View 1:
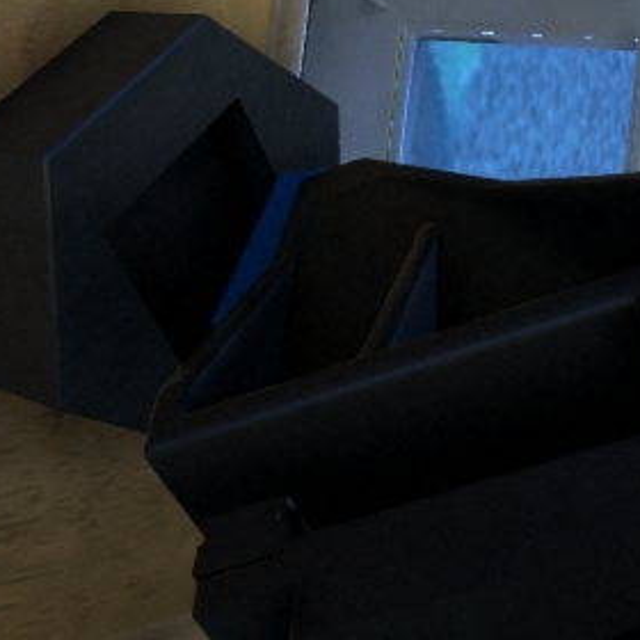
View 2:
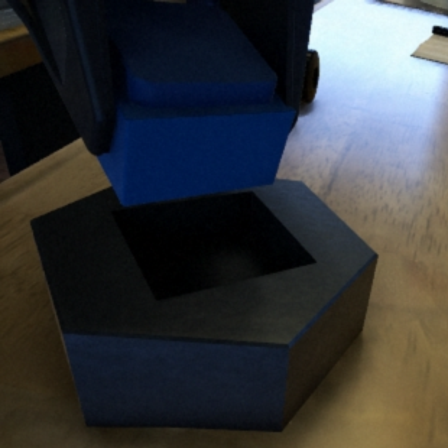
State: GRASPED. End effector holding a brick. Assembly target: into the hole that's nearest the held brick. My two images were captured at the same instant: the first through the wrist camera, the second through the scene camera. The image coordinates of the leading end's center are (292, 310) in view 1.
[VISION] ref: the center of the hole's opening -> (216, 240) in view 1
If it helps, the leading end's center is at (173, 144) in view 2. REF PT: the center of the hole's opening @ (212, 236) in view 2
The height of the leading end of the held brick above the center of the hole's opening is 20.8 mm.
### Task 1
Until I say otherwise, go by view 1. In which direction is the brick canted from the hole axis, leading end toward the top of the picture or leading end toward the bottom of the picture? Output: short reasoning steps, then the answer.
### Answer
Leading end at (292, 310)
10 mm back along its center line: (343, 305)
If it were straight, that would be at (337, 321)
The difference has a component of 16.0 px toward the top of the picture
At about 6.29 px/mm, that's 16.0 / 6.29 = 2.5 mm
Its tail end leans asin(2.5 / 10) = 14° that way, so its leading end points toward the bottom of the picture
Answer: Down

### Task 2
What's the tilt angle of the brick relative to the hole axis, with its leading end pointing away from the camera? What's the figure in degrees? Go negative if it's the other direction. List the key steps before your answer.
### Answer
If it were straight, the brick would be seen about 49° from end-on
It's seen about 57° from end-on
Its tail end leans 57 - 49 = 8° further from the camera, so its leading end points nearer to the camera
Answer: -8

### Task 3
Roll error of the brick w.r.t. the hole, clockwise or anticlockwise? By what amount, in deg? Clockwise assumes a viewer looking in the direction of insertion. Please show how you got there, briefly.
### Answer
Across its leading end, its midline runs from (259, 389) to (321, 239)
Matched to the hole, that would run from (255, 383) to (324, 245)
So it's rolled about 5° anticlockwise
Answer: 5° anticlockwise
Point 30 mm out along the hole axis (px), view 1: (344, 265)
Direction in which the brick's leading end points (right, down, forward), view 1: [-0.88, 0.15, 0.44]
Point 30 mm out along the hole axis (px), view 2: (210, 112)
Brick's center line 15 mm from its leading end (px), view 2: (180, 82)
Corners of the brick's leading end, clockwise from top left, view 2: (66, 100), (212, 96), (273, 184), (121, 207)
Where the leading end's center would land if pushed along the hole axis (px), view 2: (178, 226)
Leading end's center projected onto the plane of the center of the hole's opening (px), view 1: (205, 289)

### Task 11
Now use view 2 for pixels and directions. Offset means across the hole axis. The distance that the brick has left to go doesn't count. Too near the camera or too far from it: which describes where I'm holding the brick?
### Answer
Too far from it.

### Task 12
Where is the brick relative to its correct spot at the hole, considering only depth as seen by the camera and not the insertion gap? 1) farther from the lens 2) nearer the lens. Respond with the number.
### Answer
1

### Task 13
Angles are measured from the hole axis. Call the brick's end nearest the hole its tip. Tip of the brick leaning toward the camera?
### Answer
No

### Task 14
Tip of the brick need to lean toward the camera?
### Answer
Yes
